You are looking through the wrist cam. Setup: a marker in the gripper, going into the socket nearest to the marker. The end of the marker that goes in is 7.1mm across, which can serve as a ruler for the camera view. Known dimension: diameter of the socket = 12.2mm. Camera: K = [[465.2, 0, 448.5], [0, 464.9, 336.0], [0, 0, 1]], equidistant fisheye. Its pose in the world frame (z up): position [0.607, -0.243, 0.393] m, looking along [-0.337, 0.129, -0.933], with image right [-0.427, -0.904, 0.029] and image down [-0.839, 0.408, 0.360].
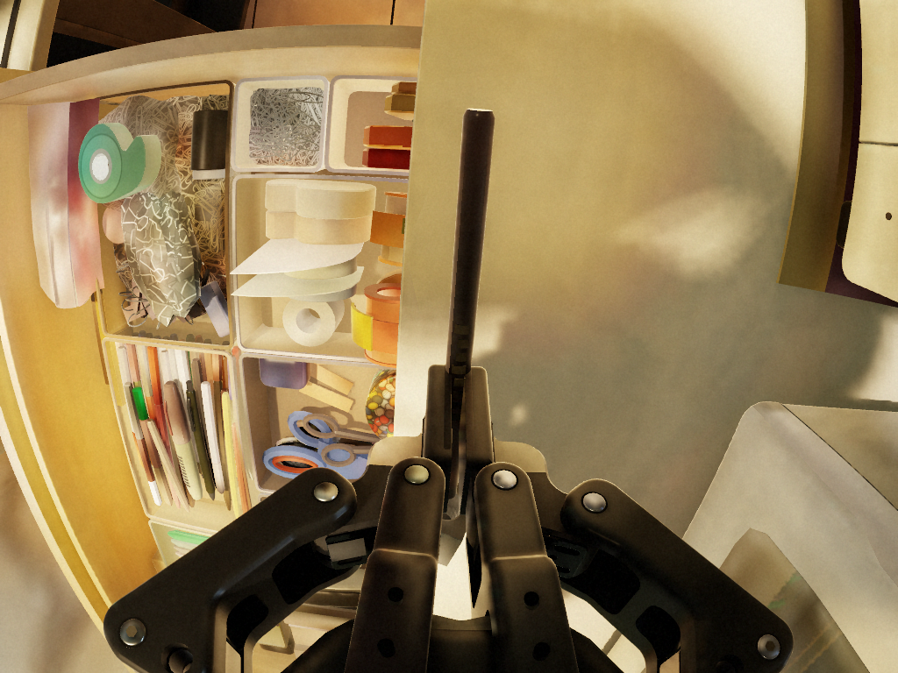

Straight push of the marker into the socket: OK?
Not yet. Swing the marker's rear end 10° to the right and 11° nearer to the camera, pivoting on its leading end. Then slide it straight in.
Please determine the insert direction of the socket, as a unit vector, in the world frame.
[-0.74, 0.52, -0.42]
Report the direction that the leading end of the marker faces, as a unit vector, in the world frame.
[-0.86, 0.47, -0.19]
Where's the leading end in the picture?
[446, 503]
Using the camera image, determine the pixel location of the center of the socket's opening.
[446, 504]
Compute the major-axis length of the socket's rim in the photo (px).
33 px
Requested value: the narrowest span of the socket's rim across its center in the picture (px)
30 px
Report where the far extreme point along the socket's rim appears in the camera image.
[452, 490]
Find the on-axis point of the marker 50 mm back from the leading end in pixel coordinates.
[455, 398]
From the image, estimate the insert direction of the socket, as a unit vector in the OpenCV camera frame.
[-0.16, 0.68, 0.71]
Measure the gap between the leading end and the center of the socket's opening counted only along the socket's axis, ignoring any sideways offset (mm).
2 mm
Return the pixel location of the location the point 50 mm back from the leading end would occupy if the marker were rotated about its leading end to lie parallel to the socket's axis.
[474, 431]
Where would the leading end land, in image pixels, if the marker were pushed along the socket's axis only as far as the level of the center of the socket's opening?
[445, 505]
